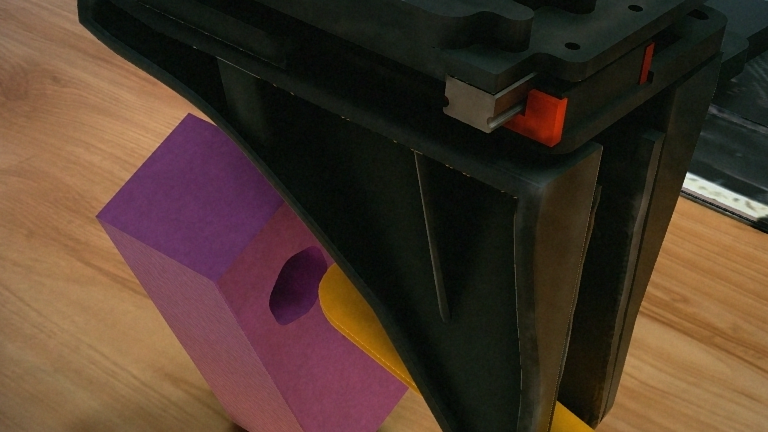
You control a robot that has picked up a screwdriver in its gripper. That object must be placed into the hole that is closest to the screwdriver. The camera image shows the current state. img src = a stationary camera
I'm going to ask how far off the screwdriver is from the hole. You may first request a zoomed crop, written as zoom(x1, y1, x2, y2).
zoom(130, 100, 410, 380)
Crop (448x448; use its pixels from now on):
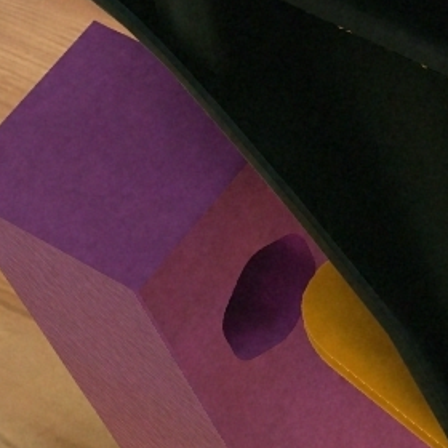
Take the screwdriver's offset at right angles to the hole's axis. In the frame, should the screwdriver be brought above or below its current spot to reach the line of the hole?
Below
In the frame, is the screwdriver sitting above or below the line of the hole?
Above
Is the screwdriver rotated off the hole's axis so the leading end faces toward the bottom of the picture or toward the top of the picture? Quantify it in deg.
Up, 10°
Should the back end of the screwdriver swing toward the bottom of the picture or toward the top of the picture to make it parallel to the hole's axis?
Up
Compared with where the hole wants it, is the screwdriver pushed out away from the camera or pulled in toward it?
Pulled in
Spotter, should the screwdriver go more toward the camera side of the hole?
No
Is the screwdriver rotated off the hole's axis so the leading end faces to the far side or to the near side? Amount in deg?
Near side, 12°
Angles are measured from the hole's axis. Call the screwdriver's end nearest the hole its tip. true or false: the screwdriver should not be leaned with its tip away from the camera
false
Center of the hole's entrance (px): (270,297)
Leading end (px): (319,275)
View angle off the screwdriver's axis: 71°
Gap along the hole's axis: 1.22 cm
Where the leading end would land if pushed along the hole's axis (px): (250,239)
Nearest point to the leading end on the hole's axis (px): (337,333)
